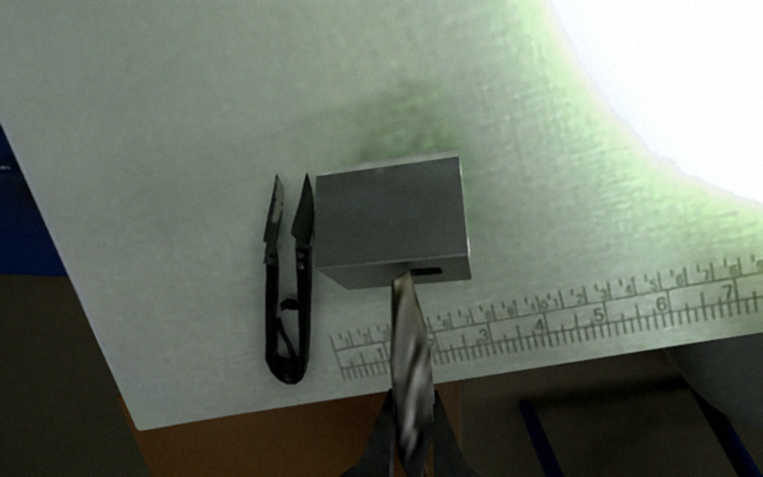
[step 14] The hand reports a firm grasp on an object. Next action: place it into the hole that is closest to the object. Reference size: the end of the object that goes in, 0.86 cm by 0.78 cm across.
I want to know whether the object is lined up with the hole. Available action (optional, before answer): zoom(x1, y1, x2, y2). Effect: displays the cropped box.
zoom(320, 230, 470, 380)
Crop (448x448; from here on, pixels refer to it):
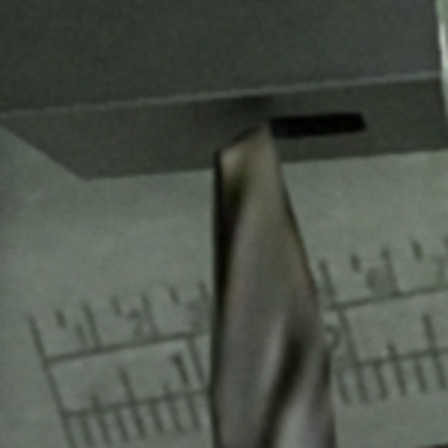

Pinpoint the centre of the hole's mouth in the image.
[313, 125]

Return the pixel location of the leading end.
[253, 121]

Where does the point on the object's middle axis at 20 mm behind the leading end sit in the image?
[262, 325]

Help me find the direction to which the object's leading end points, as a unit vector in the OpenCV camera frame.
[-0.04, -1.00, 0.08]

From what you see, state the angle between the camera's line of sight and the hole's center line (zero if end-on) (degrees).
76.0

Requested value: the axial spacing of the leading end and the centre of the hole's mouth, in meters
0.0011

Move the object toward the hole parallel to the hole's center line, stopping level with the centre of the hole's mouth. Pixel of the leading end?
[252, 110]

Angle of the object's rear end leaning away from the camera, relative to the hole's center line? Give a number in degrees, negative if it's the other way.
13.7

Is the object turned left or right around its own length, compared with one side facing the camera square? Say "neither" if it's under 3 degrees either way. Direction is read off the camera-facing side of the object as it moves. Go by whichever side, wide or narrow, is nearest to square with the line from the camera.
right

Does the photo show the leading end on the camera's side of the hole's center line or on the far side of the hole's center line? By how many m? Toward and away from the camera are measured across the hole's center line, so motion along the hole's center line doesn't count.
0.0075 m to the camera's side

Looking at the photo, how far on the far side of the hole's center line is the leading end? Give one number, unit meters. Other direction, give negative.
-0.0075

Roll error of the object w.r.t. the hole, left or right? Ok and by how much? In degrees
17.0 degrees right

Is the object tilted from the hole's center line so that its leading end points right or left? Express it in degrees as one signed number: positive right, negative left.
0.8

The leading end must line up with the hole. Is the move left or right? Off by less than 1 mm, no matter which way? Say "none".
right

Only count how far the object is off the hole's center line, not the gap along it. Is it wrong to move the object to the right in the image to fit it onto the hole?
No
